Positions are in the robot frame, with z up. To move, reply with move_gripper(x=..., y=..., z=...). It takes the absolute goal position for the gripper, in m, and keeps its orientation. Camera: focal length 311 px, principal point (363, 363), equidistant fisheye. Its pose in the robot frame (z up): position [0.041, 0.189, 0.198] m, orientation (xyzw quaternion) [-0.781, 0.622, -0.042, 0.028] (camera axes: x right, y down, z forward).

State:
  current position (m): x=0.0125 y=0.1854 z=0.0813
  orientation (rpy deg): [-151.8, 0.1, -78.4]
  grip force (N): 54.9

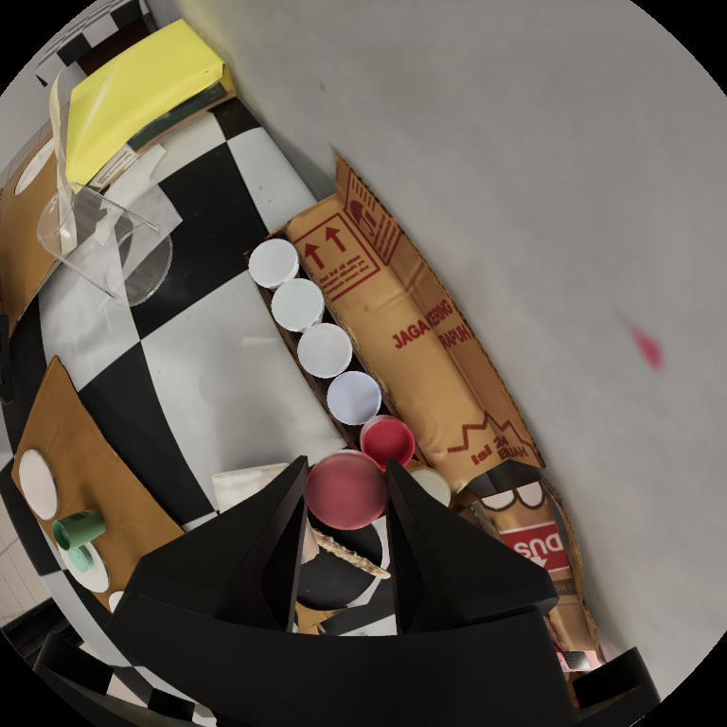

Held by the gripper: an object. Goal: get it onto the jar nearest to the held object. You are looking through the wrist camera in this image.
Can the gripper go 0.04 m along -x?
move_gripper(x=-0.0275, y=0.1854, z=0.0813)
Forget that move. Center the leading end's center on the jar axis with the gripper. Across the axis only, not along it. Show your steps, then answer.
Now at x=0.0125 y=0.1854 z=0.0813
Move by x=0.0160 y=-0.0158 z=0.0000
x: 0.0125 + 0.0160 = 0.0285
y: 0.1854 - 0.0158 = 0.1696
z: 0.0813 + 0.0000 = 0.0813
So: move_gripper(x=0.0285, y=0.1696, z=0.0813)
